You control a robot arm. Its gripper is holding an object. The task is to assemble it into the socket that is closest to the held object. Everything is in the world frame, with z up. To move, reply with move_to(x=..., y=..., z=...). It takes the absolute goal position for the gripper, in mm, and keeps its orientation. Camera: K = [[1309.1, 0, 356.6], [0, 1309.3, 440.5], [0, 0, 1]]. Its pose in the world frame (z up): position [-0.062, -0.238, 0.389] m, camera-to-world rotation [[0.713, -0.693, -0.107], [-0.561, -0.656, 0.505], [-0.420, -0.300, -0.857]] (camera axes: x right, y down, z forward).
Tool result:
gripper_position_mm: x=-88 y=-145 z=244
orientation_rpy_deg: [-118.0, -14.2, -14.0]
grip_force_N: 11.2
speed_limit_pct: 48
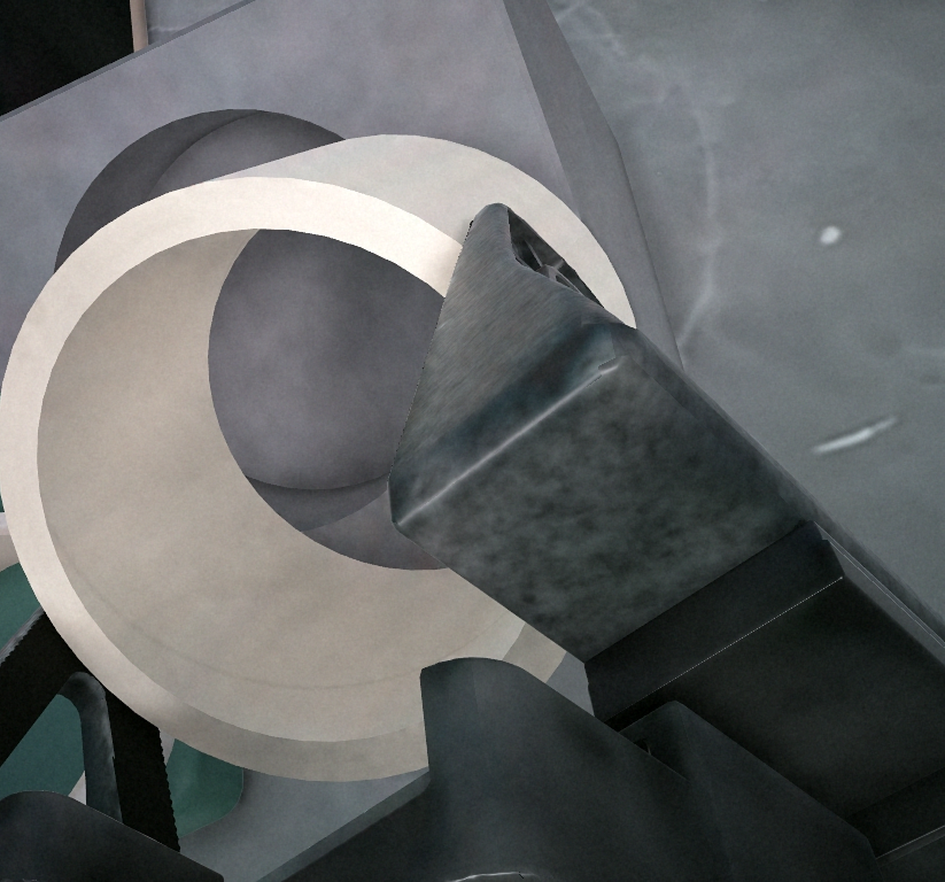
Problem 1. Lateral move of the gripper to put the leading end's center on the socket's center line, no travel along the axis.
move_to(x=-112, y=-117, z=253)
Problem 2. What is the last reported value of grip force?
11.2 N
